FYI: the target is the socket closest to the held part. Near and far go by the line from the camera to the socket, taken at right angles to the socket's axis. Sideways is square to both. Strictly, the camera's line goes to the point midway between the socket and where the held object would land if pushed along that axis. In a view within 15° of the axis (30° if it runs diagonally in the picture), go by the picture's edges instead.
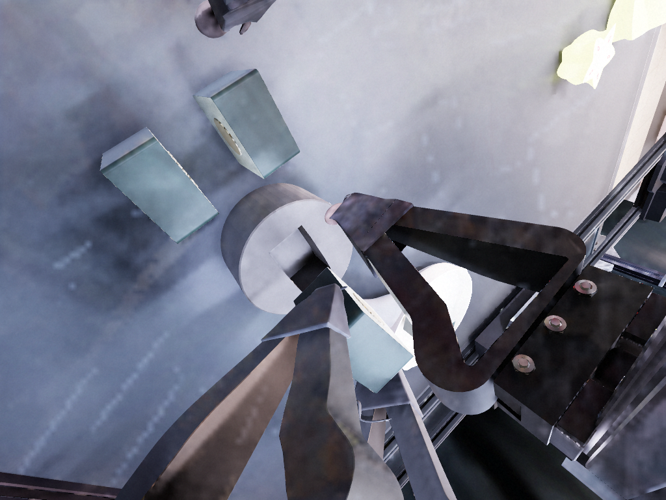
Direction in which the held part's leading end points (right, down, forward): [-0.35, -0.36, 0.86]
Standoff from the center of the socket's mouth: 37.2 mm
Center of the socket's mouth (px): (302, 261)
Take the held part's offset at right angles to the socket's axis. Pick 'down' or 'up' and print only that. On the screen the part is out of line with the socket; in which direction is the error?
down
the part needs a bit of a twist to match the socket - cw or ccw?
cw
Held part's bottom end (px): (335, 303)
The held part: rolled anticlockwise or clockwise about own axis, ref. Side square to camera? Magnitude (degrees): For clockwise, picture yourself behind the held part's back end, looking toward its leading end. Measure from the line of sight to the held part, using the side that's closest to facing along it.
Anticlockwise, 12.7°
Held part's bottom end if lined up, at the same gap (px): (339, 296)
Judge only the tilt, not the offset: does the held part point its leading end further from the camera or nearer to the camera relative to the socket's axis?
Further
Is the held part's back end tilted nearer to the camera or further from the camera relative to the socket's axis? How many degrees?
Nearer, 12.3°
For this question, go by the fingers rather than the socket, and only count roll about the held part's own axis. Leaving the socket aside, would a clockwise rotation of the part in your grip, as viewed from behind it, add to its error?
No
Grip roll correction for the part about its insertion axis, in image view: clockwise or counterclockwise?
clockwise
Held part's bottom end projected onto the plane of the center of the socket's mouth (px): (298, 267)
